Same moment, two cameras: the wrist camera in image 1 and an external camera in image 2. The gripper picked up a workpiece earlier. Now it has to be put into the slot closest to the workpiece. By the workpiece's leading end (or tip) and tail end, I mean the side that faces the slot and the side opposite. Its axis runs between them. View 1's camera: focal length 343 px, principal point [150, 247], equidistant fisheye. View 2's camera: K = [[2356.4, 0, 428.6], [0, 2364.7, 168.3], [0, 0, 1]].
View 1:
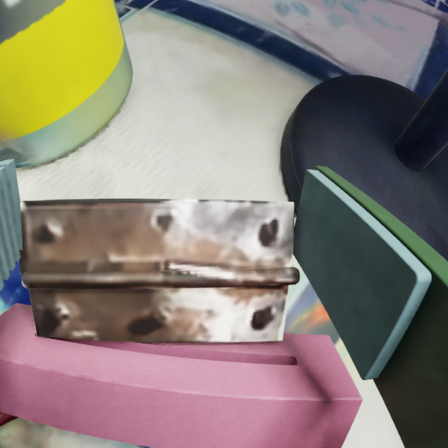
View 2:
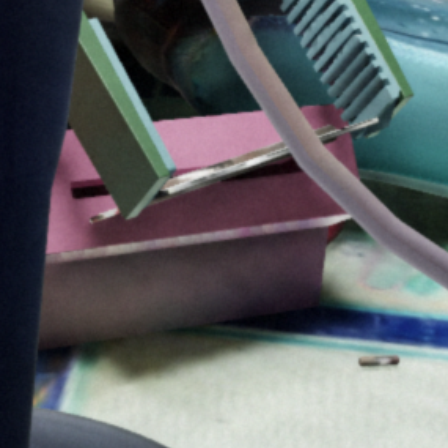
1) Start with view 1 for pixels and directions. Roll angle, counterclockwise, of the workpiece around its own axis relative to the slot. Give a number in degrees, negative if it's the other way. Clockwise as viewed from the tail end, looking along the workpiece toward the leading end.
+10
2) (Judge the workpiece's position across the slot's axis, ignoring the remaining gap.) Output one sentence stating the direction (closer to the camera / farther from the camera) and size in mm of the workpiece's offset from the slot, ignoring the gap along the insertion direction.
The workpiece is 2.6 mm farther from the camera.
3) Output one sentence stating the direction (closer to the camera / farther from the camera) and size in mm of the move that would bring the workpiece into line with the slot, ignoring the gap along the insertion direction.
Move it 2.6 mm closer to the camera.
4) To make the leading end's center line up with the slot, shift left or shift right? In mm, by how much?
0.3 mm right
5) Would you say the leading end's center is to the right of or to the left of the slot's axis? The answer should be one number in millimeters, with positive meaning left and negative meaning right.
+0.3
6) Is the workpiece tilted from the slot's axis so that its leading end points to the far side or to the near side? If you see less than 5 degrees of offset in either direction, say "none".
none
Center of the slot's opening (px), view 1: [161, 350]
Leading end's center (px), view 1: [160, 342]
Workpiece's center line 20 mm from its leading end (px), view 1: [163, 274]
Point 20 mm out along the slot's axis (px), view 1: [164, 281]
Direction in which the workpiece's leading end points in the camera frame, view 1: [-0.03, 0.97, 0.25]
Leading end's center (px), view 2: [197, 184]
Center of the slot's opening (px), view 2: [191, 176]
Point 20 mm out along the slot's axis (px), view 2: [227, 161]
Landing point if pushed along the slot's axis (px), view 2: [195, 185]
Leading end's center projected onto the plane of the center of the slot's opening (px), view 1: [160, 345]
